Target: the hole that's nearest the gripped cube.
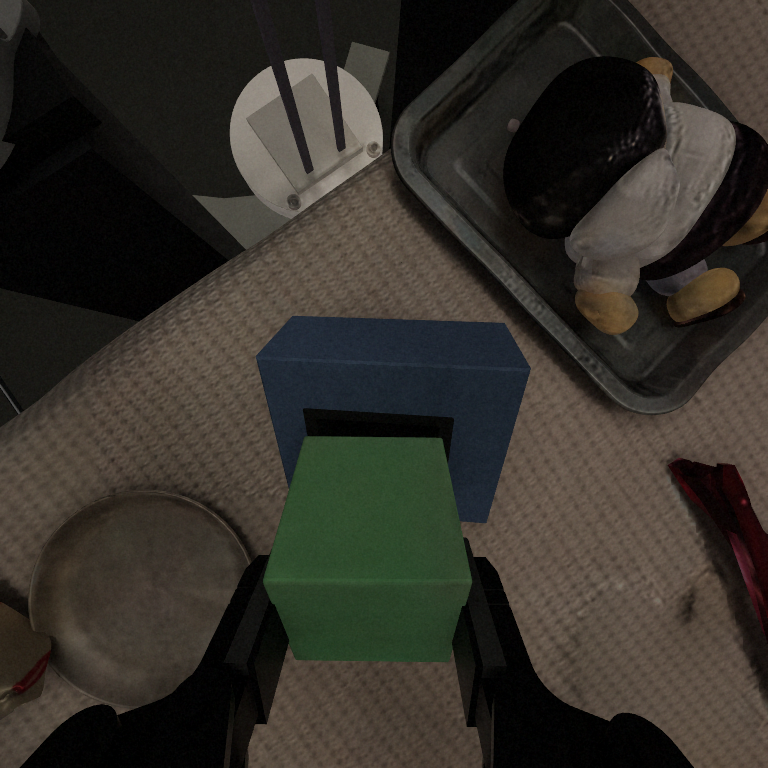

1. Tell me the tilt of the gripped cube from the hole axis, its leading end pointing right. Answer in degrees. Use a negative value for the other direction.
-4.4
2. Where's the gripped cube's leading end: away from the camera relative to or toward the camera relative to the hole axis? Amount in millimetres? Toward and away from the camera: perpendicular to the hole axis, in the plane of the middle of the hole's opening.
Toward, 7.2 mm
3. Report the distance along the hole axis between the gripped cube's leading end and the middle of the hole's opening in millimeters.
15.1 mm
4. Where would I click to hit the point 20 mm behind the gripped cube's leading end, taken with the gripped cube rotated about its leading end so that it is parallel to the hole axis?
(368, 527)
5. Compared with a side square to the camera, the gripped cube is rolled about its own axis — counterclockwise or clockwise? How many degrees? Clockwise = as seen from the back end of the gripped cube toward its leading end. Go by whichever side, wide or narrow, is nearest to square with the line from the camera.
Counterclockwise, 3.2°
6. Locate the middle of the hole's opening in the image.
(378, 466)
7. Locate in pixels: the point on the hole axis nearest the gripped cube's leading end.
(374, 493)
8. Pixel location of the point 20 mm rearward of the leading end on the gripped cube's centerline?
(373, 528)
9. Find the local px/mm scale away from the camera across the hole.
1.5
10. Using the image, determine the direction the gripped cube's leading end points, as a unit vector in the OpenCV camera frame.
[0.02, -0.55, 0.84]
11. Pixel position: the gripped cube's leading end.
(375, 482)
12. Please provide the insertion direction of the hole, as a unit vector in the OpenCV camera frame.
[0.09, -0.54, 0.83]
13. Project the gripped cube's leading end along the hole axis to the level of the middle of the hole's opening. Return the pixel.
(379, 454)
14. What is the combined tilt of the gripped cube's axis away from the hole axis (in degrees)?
4.4°
